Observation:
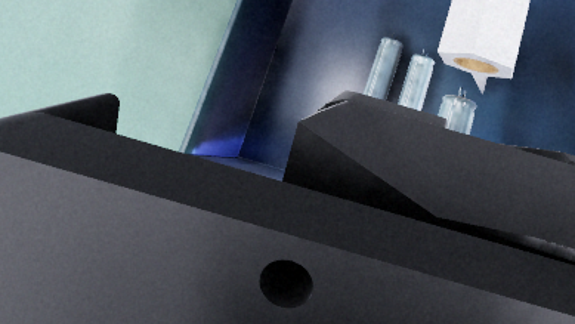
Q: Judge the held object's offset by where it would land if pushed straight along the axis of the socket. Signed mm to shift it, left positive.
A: -2.5 mm

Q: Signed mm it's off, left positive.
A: 2.5 mm

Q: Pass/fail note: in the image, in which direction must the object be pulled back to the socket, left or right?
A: Right
